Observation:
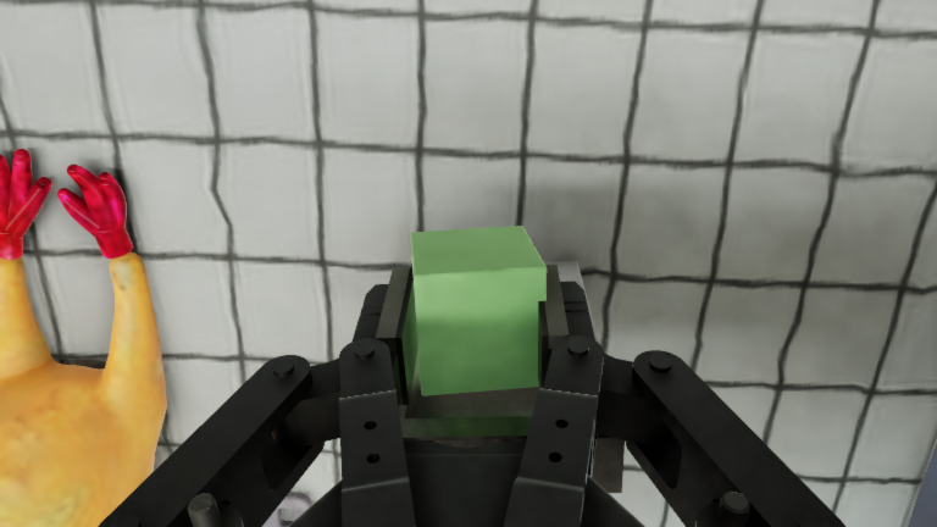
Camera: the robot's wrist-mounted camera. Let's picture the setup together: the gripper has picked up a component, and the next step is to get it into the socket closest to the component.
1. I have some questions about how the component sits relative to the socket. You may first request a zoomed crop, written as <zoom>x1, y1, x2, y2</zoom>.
<zoom>350, 230, 630, 510</zoom>
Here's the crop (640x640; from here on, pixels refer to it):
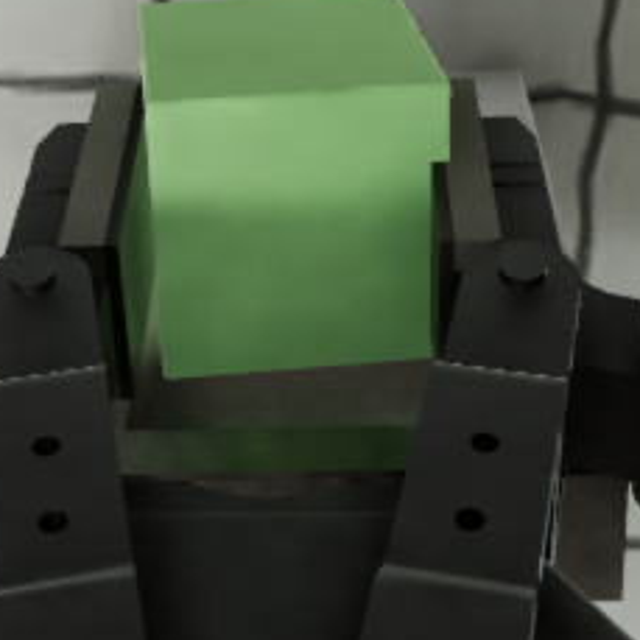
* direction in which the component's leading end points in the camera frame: [0.03, 0.94, 0.35]
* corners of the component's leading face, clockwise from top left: (152, 244), (396, 226), (449, 358), (162, 381)
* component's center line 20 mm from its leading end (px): (285, 156)
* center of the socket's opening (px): (290, 331)

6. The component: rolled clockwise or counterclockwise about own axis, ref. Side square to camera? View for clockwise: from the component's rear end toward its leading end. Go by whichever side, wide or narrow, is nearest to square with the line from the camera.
counterclockwise

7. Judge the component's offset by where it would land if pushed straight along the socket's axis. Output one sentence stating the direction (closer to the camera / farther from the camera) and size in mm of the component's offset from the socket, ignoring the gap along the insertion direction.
The component is 3.9 mm farther from the camera.

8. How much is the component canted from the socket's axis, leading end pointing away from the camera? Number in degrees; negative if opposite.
-3.9

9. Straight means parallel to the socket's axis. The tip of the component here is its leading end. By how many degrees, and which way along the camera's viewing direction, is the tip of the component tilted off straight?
3.9° toward the camera

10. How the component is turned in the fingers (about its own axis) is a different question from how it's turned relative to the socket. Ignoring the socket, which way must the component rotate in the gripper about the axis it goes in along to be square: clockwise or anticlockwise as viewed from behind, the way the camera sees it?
clockwise

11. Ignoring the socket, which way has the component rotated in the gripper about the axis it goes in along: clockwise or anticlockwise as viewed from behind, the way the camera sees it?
anticlockwise
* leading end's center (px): (290, 297)
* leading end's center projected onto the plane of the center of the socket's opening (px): (291, 314)
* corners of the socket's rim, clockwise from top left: (156, 253), (430, 247), (451, 424), (124, 430)
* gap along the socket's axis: 2.7 mm

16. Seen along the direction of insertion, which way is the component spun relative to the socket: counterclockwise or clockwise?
It's spun counterclockwise.
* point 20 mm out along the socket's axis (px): (283, 194)
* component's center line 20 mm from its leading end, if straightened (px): (283, 161)
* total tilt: 4.0 degrees
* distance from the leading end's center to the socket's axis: 3.9 mm
